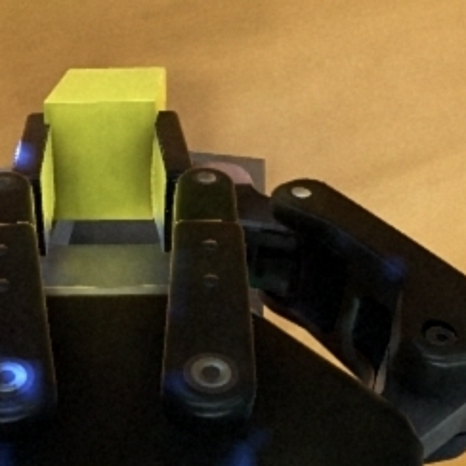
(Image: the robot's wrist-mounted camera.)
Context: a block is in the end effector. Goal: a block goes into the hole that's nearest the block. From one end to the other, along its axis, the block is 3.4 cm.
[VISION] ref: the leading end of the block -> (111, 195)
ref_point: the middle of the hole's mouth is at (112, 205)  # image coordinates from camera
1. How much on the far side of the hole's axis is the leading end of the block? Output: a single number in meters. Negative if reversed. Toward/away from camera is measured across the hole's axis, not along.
0.0000
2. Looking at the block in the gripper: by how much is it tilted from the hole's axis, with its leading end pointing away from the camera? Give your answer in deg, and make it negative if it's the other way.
-18
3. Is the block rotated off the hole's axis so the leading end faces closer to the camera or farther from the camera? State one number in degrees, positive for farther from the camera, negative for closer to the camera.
-18
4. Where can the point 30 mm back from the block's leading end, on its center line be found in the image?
(108, 96)
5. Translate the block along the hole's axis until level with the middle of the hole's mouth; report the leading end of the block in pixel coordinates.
(111, 205)
